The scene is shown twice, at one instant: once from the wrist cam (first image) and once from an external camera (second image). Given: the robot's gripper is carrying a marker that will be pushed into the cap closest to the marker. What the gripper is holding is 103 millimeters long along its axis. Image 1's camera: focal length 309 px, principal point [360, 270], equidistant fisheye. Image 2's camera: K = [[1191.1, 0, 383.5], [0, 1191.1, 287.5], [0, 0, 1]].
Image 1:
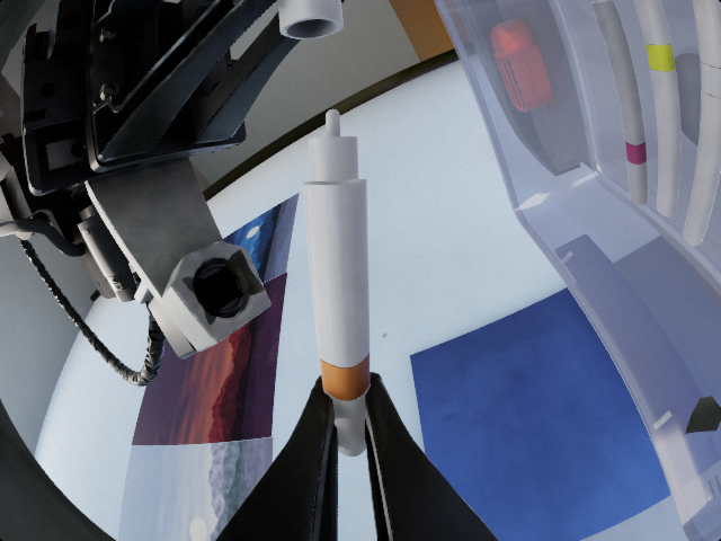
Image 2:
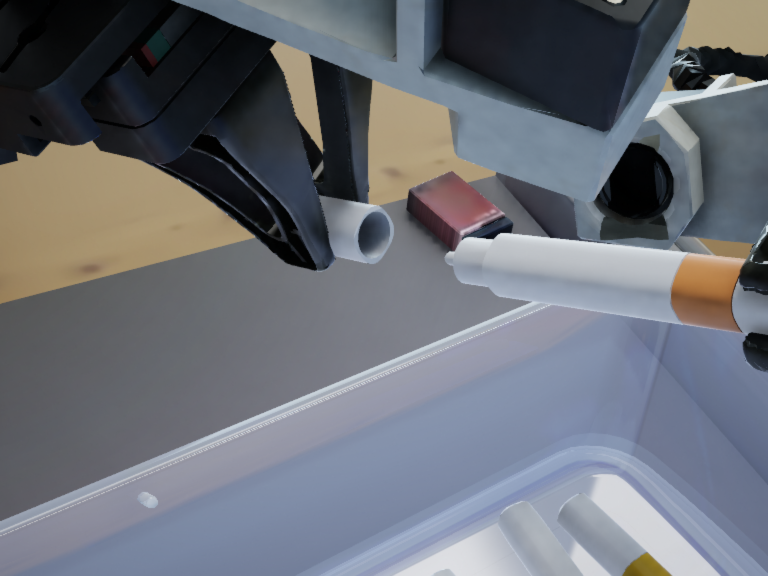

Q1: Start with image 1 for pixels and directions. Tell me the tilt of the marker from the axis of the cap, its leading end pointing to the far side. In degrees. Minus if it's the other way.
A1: 0
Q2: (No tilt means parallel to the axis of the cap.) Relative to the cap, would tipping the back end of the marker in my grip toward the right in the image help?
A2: Yes
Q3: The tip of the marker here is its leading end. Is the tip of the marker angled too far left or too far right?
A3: Too far right
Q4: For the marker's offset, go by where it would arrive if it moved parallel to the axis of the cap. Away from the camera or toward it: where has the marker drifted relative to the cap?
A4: Toward it
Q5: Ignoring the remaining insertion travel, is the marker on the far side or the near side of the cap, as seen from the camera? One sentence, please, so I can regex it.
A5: It is on the near side.
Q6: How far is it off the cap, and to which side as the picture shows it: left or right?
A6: 2.7 mm to the right
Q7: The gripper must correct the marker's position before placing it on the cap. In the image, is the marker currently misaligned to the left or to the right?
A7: To the right
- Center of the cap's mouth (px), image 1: [312, 29]
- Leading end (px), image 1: [332, 109]
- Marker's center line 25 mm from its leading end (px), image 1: [337, 222]
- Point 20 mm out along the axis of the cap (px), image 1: [320, 111]
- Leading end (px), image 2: [446, 257]
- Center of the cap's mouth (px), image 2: [374, 235]
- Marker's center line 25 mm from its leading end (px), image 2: [537, 269]
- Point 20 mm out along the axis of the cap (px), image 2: [440, 248]
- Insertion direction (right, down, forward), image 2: [-0.74, -0.18, 0.65]
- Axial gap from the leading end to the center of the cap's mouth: 20.0 mm
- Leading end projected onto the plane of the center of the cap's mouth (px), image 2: [380, 243]
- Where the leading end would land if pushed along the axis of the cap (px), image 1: [324, 24]
